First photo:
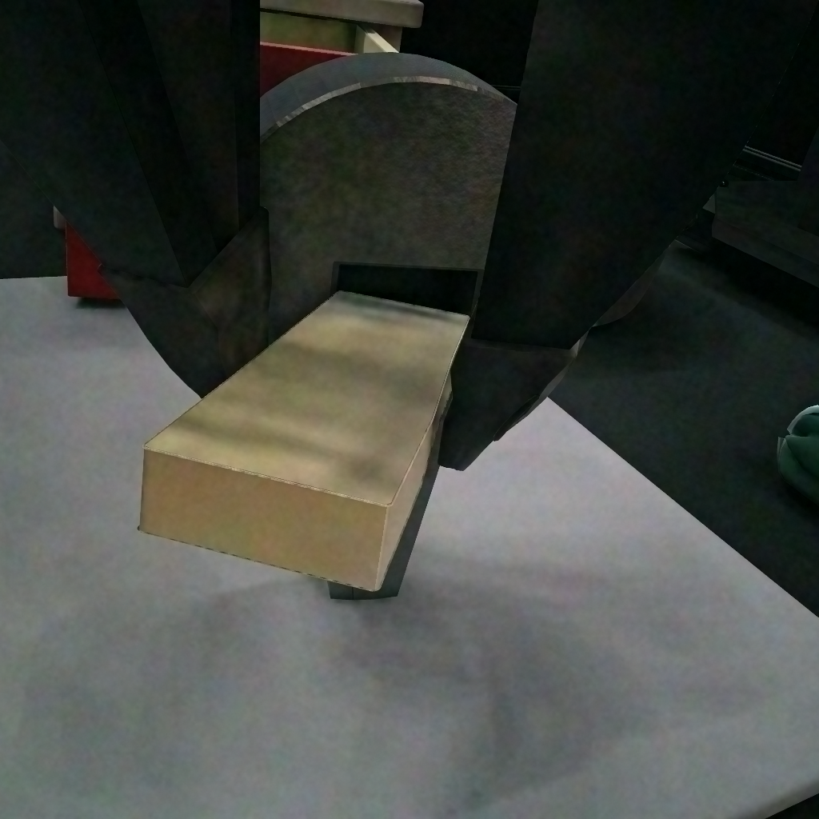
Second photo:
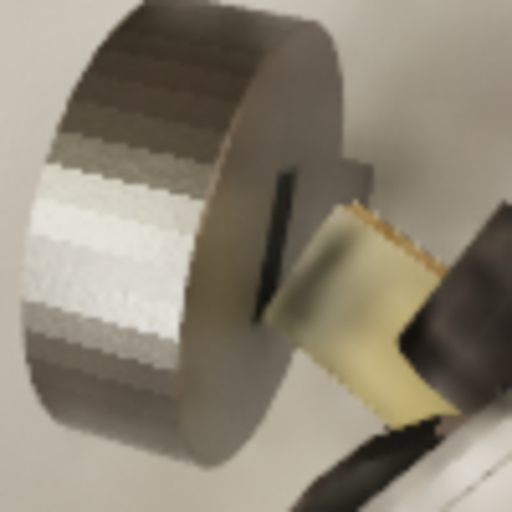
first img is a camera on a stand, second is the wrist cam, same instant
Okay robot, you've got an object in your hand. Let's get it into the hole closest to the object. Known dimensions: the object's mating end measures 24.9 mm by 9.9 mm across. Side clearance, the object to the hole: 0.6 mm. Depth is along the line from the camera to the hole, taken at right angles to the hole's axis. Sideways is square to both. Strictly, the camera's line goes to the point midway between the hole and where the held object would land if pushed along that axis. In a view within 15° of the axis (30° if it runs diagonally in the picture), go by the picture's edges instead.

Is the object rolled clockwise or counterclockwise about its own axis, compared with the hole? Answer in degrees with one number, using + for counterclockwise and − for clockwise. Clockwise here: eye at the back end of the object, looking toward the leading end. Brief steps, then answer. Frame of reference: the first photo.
Across its leading end, its midline runs from (334, 315) to (465, 341)
Matched to the hole, that would run from (334, 317) to (466, 340)
So it's rolled about 2° clockwise
So: -2
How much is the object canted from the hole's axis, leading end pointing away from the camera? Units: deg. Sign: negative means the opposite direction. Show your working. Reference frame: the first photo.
Leading end at (399, 328)
50 mm back along its center line: (328, 423)
If it were straight, that would be at (470, 482)
The difference has a component of 97.2 px closer to the camera
At about 6.25 px/mm, that's 97.2 / 6.25 = 15.6 mm
Its back end leans asin(15.6 / 50) = 18° that way, so its leading end points farther from the camera
So: 18
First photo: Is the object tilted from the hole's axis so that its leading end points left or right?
Right
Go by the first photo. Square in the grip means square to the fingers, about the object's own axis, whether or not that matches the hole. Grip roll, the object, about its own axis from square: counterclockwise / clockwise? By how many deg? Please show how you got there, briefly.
Across its leading end, its midline runs from (334, 315) to (465, 341)
Square in the fingers, that would run from (334, 315) to (465, 341)
So it's rolled about 0°
So: 0°
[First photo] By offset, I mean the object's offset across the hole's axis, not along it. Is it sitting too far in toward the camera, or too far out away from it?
Too far out away from it
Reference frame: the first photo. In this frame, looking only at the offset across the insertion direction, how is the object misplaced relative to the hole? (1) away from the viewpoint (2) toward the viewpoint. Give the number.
1
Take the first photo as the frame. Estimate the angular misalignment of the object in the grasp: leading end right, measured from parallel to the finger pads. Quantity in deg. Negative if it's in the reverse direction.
-1
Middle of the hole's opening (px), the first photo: (405, 296)
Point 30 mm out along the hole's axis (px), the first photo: (443, 370)
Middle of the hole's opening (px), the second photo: (275, 246)
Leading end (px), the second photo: (309, 257)
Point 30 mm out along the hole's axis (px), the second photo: (447, 288)
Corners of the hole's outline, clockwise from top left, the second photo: (278, 175), (298, 168), (272, 311), (252, 326)
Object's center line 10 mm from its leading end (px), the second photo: (353, 293)
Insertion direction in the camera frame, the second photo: [-0.94, -0.22, 0.25]
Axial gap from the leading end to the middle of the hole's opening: 5.1 mm
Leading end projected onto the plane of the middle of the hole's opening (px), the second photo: (281, 251)
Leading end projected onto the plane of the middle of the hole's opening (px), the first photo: (394, 317)
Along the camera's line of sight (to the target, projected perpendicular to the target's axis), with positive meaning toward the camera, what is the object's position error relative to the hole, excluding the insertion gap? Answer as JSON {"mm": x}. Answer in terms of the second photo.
{"mm": -4.5}
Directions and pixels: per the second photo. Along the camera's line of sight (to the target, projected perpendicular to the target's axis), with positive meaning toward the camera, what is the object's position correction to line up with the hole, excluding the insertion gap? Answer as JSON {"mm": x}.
{"mm": 4.5}
